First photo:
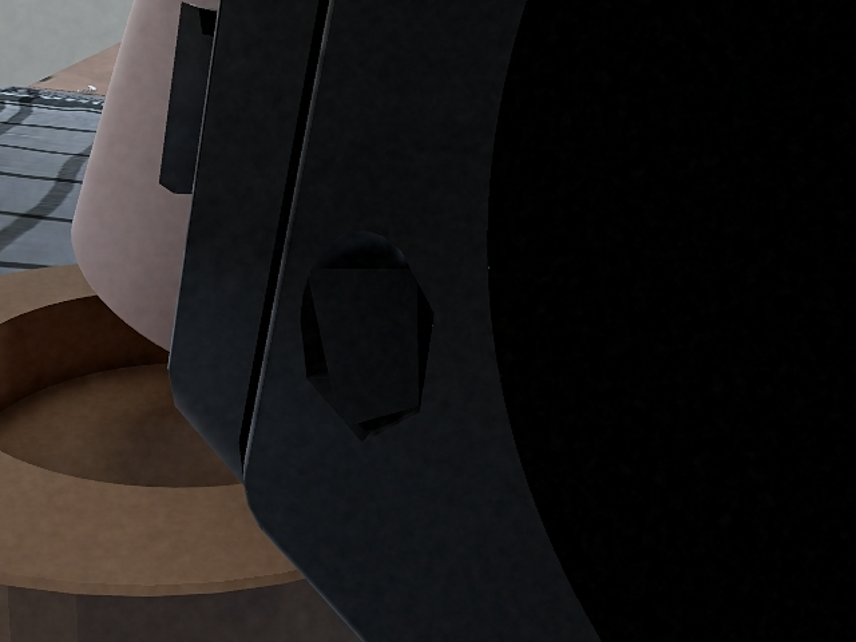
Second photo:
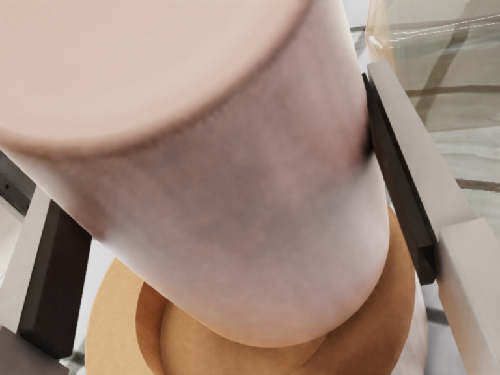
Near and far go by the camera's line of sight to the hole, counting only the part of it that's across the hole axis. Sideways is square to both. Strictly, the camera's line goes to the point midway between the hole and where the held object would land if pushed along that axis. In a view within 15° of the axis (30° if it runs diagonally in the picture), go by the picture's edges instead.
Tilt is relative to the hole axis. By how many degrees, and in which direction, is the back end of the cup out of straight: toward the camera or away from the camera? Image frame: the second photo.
18°, toward the camera

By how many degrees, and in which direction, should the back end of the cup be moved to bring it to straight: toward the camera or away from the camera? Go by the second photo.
18°, away from the camera

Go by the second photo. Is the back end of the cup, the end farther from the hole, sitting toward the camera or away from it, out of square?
Toward the camera

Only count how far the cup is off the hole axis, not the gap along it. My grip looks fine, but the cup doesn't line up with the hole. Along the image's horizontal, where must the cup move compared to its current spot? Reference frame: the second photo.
To the left of it.
